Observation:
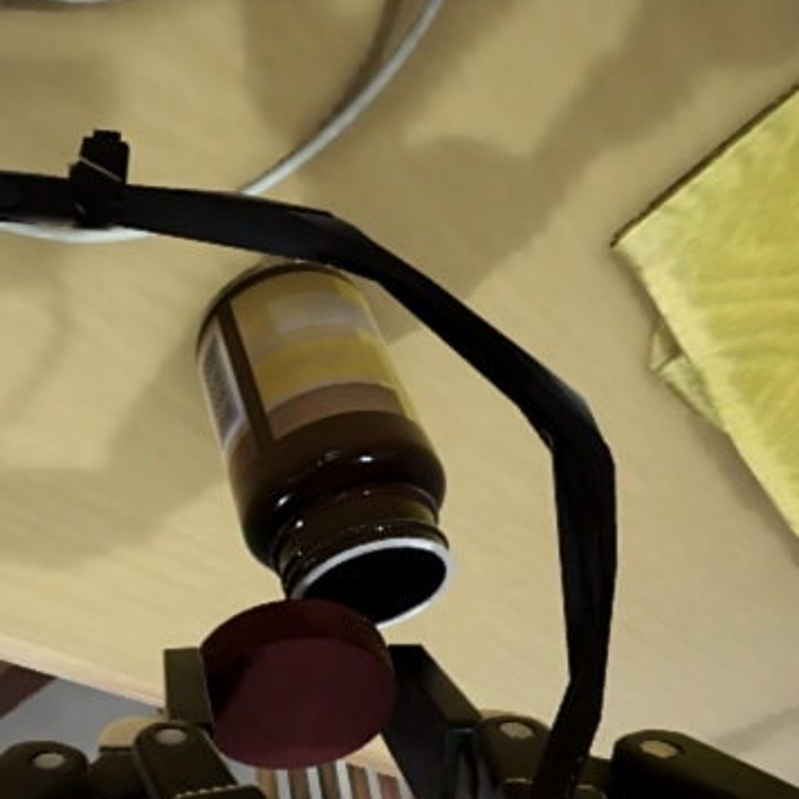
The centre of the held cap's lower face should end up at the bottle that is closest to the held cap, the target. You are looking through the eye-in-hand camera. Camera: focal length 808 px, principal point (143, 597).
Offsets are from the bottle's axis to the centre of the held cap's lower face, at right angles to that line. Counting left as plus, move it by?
-21.6 mm
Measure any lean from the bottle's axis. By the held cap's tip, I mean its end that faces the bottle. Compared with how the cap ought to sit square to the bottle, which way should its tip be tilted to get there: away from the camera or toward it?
Toward it
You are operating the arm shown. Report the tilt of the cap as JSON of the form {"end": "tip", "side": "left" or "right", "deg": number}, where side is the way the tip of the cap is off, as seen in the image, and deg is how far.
{"end": "tip", "side": "right", "deg": 2}
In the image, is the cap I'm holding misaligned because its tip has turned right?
Yes
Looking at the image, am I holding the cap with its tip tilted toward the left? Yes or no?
No
